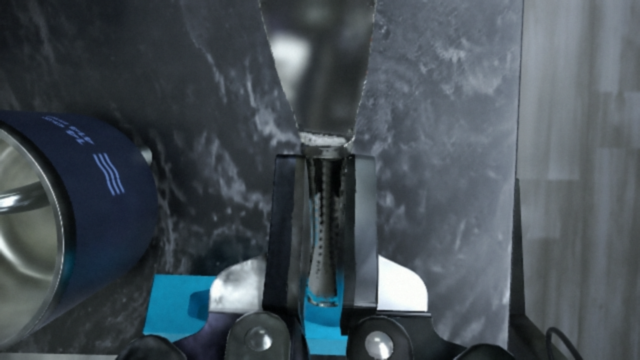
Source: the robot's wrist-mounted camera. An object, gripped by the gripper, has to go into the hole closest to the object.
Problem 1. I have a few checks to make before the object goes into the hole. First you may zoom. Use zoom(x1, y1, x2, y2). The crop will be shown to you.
zoom(260, 210, 400, 350)
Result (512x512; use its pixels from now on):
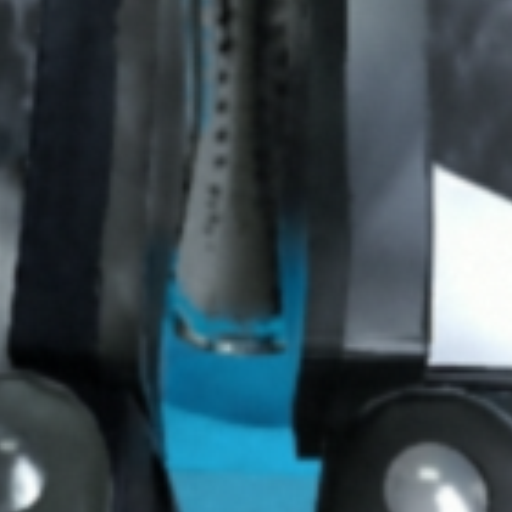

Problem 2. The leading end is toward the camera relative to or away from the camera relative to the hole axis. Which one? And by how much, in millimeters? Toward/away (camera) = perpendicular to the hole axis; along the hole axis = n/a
toward, 1.5 mm

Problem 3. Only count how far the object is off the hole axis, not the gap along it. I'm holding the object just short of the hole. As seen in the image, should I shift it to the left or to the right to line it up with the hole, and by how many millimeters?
To the right, 2.6 mm

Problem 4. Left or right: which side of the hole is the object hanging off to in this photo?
left

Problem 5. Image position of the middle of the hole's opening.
(269, 363)

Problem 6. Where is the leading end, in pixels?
(245, 327)

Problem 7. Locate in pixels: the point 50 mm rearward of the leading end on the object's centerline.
(245, 147)

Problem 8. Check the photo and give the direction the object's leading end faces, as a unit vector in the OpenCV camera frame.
[0.01, 0.51, 0.86]

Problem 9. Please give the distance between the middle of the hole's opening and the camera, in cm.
24.7 cm

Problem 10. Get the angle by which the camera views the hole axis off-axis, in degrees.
17 degrees

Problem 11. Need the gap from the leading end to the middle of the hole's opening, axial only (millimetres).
18.2 mm

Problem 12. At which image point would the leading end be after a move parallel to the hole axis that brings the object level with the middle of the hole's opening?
(246, 375)
